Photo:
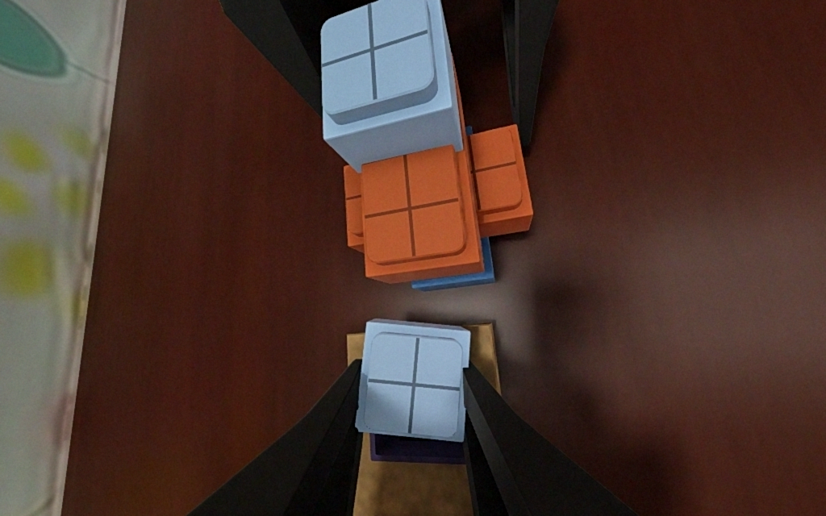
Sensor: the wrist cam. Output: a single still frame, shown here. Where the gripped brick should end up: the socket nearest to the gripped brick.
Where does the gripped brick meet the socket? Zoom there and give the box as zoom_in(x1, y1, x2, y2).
zoom_in(210, 196, 530, 516)
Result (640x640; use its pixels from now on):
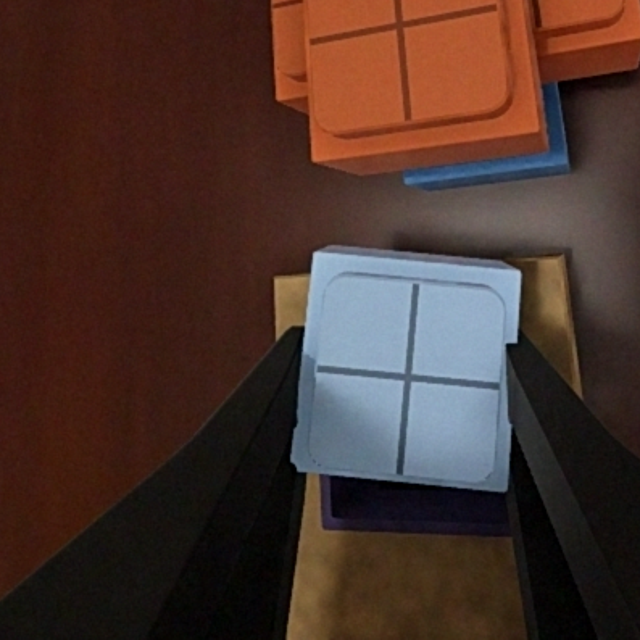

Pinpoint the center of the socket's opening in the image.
(414, 416)

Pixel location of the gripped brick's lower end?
(408, 342)

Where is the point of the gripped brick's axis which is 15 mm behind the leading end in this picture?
(407, 362)

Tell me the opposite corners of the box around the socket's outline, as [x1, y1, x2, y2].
[322, 313, 521, 524]

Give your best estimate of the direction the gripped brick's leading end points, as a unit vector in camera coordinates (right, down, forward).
[0.01, 0.14, 0.99]

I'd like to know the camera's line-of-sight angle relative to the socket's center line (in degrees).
21.0

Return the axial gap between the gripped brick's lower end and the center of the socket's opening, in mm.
6.5

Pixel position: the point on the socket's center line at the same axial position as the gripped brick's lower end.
(405, 426)

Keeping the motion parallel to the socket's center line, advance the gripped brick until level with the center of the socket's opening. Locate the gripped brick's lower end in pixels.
(417, 337)

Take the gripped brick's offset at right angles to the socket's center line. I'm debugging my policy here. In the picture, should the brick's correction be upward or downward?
Downward

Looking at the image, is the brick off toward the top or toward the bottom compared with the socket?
It's off toward the top of the image.

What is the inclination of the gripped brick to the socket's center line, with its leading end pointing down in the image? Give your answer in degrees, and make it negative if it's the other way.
-2.2

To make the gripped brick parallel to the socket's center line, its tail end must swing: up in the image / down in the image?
up

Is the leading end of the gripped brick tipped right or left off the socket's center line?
left

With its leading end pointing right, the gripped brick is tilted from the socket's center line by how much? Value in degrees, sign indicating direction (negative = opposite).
-15.6

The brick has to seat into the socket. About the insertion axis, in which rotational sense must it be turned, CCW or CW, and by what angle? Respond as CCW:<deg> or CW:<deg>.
CCW:10.2

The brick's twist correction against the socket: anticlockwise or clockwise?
The twist correction is anticlockwise.

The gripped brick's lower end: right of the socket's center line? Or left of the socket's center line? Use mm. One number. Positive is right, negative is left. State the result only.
0.6
